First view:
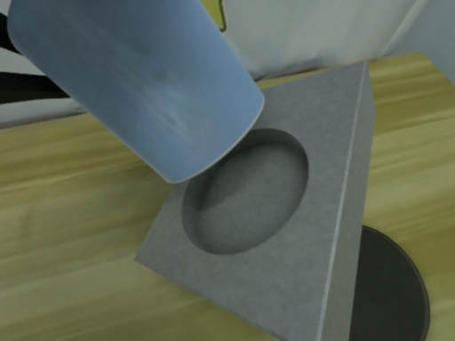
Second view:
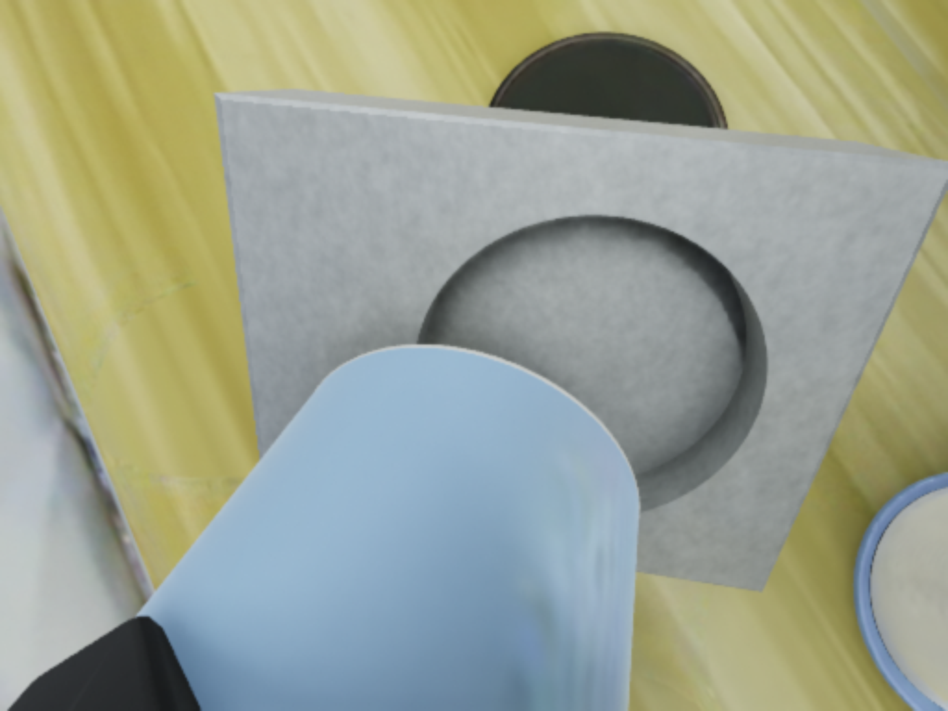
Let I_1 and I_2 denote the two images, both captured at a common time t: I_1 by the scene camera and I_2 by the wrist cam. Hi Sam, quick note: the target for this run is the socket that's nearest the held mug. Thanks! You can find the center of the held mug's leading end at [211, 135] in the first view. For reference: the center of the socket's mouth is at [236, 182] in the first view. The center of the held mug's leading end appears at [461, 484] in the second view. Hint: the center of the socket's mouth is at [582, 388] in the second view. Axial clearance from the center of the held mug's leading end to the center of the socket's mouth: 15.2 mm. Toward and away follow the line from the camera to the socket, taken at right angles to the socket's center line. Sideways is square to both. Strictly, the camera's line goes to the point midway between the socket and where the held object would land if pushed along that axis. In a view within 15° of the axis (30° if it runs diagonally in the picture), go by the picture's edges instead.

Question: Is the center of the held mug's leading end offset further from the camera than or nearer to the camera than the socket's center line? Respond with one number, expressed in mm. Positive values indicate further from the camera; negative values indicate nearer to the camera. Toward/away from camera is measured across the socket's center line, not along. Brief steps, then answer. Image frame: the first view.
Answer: The first view: leading end at [211, 135], socket at [236, 182]
The second view: leading end at [461, 484], socket at [582, 388]
Let g be the gap along the axis, d the offset away from the first view's camera, and s the offset to the right in the first view
s ≈ 8.4 mm
In the first view it looks 32.7 mm out along the axis: 0.74 g + 0.67 d - 0.03 s = 32.7
In the second view it looks -29.7 mm across the axis (right is positive): -0.74 d - 0.67 s = -29.7
Solving: g = 15.1 mm, d = 32.5 mm
Answer: 32.5

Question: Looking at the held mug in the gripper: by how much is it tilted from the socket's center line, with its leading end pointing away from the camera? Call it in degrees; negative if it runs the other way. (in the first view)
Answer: -12
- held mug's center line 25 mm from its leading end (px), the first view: [184, 104]
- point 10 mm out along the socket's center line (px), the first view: [226, 172]
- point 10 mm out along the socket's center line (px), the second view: [583, 410]
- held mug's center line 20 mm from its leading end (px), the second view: [434, 555]
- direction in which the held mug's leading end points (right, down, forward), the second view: [0.27, -0.56, 0.78]
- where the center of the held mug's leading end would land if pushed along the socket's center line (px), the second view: [470, 446]
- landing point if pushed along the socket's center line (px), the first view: [224, 149]

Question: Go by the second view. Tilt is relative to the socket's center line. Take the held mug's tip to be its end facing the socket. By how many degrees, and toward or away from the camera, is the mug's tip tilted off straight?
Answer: 9 degrees, toward the camera.

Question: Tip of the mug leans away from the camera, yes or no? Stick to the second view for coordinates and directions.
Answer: No

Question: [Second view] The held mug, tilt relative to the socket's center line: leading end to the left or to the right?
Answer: right
